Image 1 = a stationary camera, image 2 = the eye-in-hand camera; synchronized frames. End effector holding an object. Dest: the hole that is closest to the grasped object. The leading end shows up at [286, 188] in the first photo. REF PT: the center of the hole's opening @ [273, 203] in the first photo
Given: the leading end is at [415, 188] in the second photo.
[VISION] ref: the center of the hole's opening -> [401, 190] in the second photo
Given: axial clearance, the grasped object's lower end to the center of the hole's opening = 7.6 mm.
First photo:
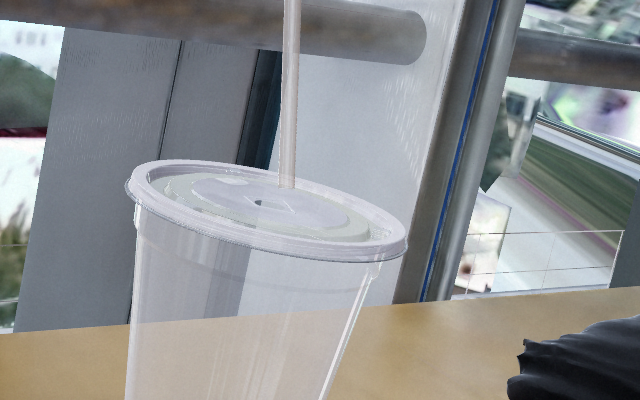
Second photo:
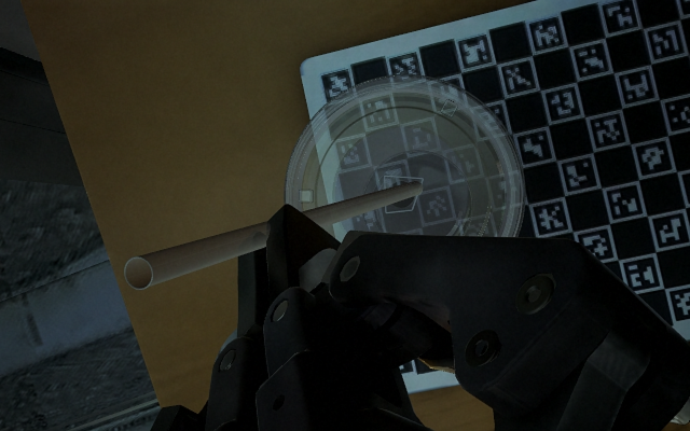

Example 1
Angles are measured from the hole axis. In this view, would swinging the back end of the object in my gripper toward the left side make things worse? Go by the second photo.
Yes

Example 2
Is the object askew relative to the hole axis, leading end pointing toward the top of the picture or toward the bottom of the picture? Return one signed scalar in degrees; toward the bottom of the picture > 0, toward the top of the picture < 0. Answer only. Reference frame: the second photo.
-6

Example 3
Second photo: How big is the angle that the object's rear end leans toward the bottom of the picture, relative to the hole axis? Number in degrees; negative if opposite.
+6

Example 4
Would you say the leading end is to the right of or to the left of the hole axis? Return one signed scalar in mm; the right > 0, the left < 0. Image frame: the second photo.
+6.5

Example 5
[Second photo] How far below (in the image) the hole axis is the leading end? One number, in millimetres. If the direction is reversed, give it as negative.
-0.8

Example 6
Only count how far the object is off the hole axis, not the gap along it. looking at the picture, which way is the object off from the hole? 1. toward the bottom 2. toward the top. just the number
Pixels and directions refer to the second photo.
2

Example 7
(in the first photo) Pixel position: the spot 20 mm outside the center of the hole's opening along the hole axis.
[285, 149]

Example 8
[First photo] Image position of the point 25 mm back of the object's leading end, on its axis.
[288, 116]

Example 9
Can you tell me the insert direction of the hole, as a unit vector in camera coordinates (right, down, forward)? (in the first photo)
[-0.21, 0.95, 0.22]

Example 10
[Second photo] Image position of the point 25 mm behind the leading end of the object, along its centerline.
[399, 193]

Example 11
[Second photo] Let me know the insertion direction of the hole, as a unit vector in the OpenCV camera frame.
[0.16, 0.00, 0.99]

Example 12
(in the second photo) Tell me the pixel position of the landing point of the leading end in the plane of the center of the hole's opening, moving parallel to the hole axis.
[417, 188]

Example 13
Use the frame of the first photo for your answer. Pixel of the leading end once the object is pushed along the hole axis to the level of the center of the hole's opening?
[281, 209]

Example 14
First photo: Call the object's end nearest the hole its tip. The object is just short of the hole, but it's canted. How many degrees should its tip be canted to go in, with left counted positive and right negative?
+10°
